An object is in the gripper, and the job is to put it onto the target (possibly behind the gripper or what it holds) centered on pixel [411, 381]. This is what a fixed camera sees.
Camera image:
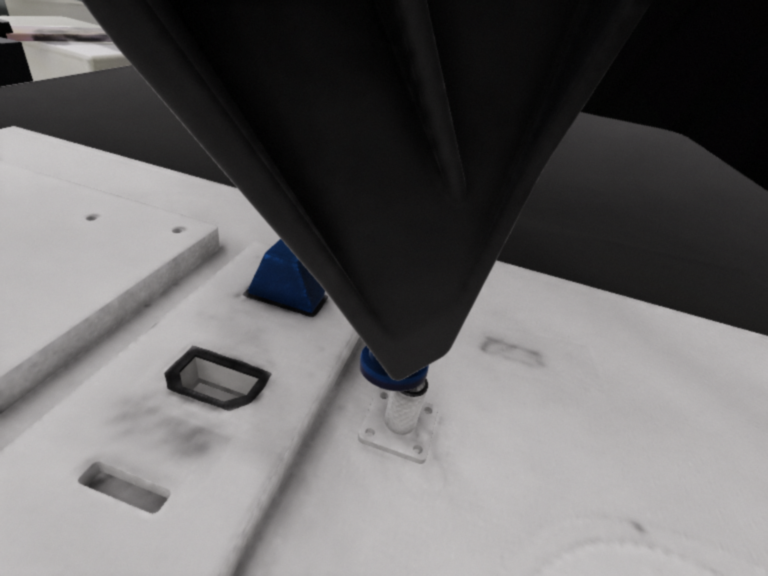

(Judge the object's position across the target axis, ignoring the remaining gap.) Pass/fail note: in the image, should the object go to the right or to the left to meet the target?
To the right
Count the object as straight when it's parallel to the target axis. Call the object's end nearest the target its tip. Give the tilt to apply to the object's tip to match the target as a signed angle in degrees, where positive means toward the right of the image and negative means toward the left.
-3°
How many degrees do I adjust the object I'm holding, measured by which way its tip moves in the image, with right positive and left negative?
-3°
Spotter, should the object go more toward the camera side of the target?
No
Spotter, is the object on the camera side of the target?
Yes
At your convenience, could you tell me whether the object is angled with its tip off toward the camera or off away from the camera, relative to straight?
Toward
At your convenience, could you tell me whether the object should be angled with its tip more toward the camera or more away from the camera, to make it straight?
Away
